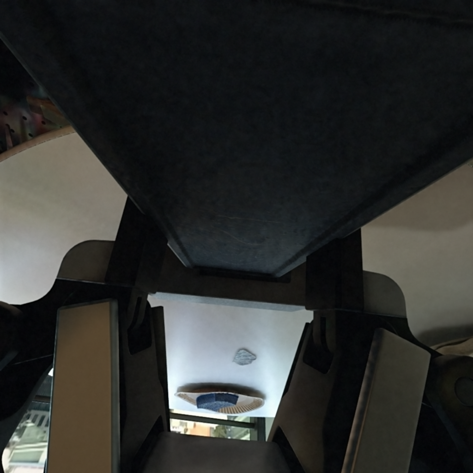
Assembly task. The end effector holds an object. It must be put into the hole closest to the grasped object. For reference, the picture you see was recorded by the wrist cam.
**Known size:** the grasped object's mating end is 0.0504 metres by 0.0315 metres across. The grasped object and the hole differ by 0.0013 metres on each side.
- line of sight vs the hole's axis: 18°
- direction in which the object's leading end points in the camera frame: [-0.06, 0.29, 0.96]
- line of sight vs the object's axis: 15°
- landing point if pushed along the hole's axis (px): (235, 246)
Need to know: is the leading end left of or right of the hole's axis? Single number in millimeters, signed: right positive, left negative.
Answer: -5
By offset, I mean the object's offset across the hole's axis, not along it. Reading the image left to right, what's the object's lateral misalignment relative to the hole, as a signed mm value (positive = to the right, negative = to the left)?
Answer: -5 mm
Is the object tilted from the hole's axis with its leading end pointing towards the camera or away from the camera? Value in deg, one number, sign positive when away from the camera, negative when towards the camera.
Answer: 4
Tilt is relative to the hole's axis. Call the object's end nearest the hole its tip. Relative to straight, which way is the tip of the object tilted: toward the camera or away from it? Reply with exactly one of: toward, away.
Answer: away
